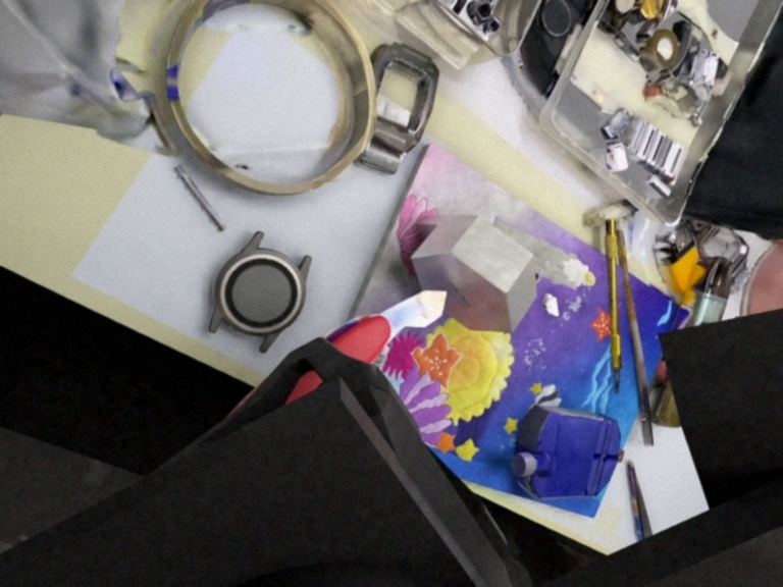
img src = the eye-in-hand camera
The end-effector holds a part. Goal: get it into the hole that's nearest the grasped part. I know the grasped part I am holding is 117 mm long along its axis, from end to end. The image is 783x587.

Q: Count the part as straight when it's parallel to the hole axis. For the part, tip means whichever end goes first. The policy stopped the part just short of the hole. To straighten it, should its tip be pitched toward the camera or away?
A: Its tip should be pitched toward the camera.

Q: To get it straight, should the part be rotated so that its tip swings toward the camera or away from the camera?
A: Toward the camera

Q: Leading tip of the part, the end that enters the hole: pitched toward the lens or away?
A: Away

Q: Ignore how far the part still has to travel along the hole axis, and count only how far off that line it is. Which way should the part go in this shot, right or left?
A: It should go right.

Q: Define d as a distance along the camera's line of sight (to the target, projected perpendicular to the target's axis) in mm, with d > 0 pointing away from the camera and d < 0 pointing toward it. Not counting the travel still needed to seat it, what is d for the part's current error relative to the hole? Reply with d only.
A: -2.4

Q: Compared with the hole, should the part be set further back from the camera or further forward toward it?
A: Further back

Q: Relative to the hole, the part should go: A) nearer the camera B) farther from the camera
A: B

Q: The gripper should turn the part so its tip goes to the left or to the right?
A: So the tip goes to the left.
